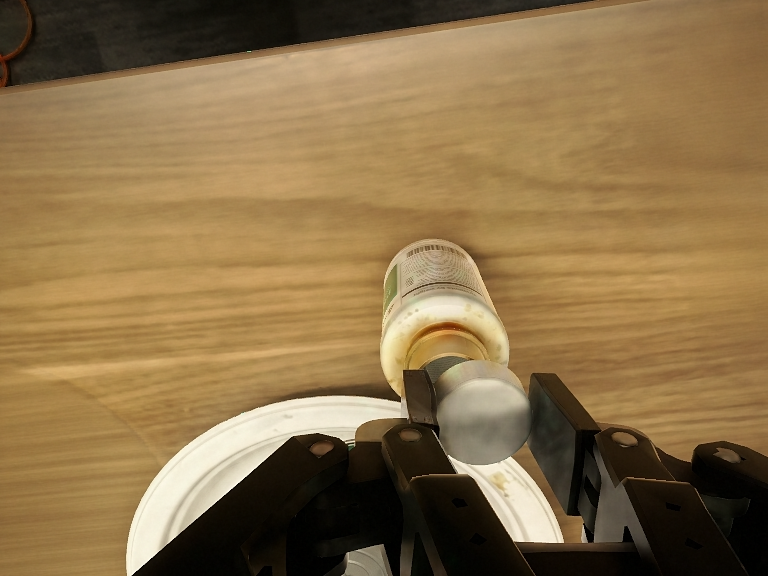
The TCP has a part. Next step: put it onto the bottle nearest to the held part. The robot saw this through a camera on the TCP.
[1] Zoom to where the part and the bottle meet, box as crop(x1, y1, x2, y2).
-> crop(390, 280, 580, 470)
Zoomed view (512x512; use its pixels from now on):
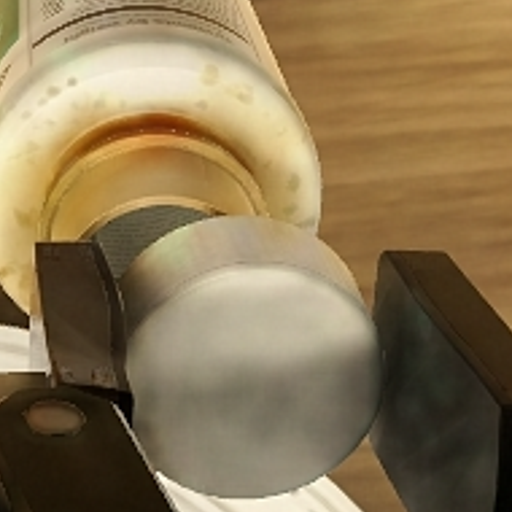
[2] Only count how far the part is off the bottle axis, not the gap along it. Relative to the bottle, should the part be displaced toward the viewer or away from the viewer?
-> Toward the viewer
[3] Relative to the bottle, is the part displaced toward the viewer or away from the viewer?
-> Away from the viewer
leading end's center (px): (231, 332)
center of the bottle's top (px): (163, 289)
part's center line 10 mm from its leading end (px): (250, 381)
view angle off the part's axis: 31°
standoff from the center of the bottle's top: 5.8 mm
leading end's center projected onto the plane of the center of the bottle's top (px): (224, 305)
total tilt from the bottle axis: 4°
